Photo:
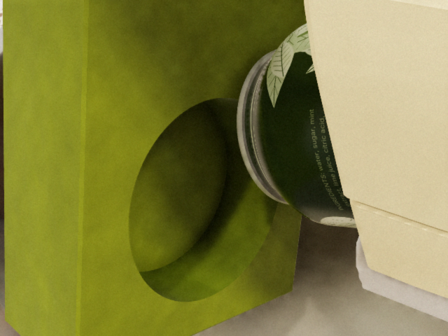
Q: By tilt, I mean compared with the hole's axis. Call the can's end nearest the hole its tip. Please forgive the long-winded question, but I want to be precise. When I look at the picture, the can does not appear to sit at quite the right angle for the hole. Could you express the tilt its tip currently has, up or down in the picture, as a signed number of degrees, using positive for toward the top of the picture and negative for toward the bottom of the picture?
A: -11.5°

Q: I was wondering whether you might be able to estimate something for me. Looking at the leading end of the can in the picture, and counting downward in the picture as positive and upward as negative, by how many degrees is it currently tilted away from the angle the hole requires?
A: +11.5°

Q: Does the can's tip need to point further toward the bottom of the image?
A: No

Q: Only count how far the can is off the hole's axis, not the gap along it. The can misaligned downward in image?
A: No

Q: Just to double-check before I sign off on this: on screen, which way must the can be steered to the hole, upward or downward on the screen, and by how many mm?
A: Downward, 31.9 mm

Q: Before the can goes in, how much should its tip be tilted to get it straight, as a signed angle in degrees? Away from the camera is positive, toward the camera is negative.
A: -7.4°

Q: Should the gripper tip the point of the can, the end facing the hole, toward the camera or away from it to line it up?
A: Toward the camera

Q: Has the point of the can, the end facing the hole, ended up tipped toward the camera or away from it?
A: Away from it

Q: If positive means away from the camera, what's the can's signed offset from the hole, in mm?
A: +19.5 mm
